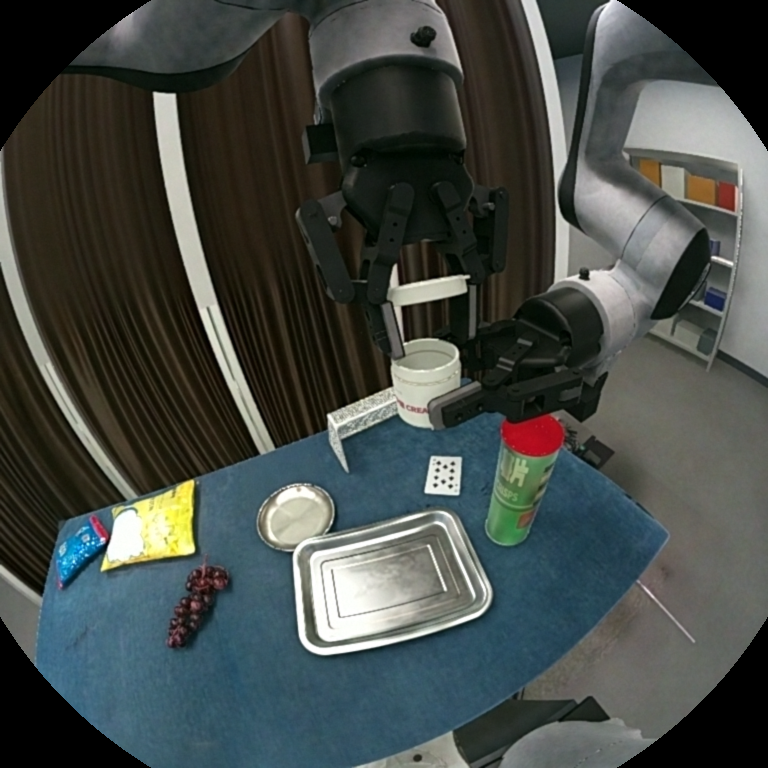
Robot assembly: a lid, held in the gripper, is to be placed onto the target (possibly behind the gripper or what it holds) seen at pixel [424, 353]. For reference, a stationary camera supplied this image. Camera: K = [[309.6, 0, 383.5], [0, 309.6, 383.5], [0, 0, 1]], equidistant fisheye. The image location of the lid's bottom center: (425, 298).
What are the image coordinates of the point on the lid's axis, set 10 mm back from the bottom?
(422, 282)

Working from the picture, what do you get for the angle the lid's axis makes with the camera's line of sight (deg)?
86°

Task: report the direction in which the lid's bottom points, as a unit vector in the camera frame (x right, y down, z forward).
[0.22, 0.93, 0.31]

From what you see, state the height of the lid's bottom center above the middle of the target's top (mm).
36 mm

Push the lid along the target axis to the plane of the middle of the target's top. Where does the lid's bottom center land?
(430, 348)

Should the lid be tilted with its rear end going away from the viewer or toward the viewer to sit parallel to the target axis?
toward

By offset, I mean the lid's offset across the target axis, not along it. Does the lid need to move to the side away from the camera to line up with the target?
No

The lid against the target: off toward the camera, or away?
away

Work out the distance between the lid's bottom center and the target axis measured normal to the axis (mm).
7 mm
